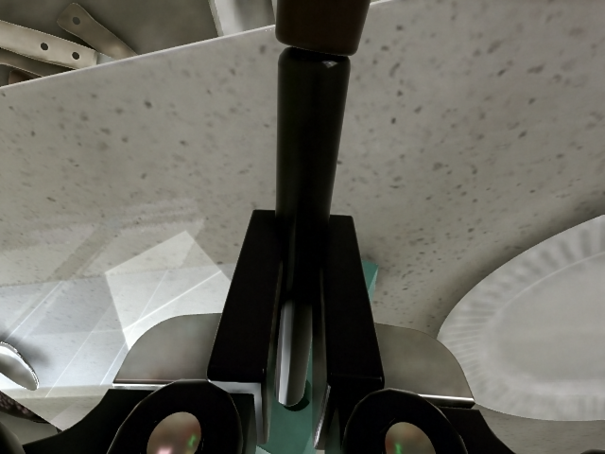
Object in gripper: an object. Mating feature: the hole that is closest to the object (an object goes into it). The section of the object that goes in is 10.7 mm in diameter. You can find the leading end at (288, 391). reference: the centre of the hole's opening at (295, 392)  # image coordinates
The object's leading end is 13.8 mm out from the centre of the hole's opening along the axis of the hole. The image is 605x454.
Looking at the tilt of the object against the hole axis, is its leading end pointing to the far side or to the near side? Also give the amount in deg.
1° to the far side

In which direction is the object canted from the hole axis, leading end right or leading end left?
Left

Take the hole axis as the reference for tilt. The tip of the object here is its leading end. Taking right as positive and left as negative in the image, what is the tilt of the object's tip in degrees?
-4°

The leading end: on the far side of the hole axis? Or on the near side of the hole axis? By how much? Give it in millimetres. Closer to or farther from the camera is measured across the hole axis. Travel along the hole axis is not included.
6 mm to the near side

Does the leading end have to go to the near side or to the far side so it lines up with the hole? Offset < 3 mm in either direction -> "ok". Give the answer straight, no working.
Far side

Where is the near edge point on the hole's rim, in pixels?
(296, 411)

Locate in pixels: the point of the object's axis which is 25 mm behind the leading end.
(291, 351)

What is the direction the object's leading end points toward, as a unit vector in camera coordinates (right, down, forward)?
[-0.06, 0.80, 0.60]

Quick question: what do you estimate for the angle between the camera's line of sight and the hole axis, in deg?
25

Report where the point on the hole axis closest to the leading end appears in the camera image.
(294, 373)

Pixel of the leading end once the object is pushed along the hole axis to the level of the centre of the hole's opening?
(289, 409)

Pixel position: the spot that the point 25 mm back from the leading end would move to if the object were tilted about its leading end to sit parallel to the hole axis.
(285, 350)
